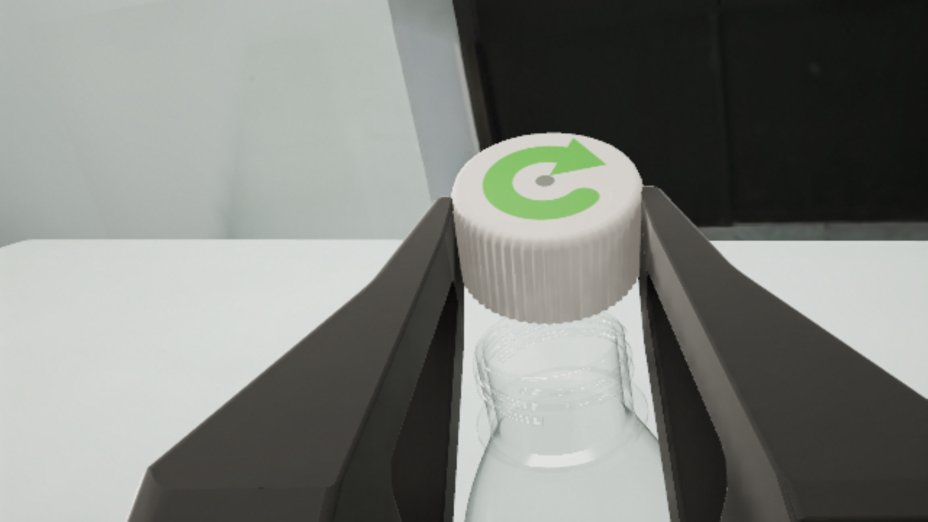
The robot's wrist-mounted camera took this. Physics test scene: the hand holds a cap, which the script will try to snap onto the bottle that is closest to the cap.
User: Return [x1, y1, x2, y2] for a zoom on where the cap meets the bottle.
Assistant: [380, 100, 720, 440]
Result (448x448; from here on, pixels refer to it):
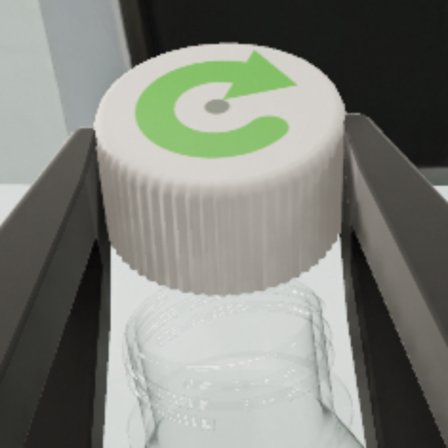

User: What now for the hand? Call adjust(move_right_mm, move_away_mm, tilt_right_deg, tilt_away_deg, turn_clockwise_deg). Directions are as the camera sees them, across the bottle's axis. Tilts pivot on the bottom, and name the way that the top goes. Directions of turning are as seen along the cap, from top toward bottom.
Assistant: adjust(-2.4, 0.4, -4, 17, 0)

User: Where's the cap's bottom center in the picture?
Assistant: (222, 211)

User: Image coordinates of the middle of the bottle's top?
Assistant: (221, 314)

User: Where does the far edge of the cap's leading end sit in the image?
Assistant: (213, 139)

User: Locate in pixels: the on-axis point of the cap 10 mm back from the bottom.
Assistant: (219, 151)

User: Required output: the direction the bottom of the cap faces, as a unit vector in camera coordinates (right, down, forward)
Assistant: [0.11, 0.75, 0.65]

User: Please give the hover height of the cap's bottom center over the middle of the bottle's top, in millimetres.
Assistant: 15.6

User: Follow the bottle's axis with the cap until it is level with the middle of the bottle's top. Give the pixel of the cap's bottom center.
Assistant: (239, 313)
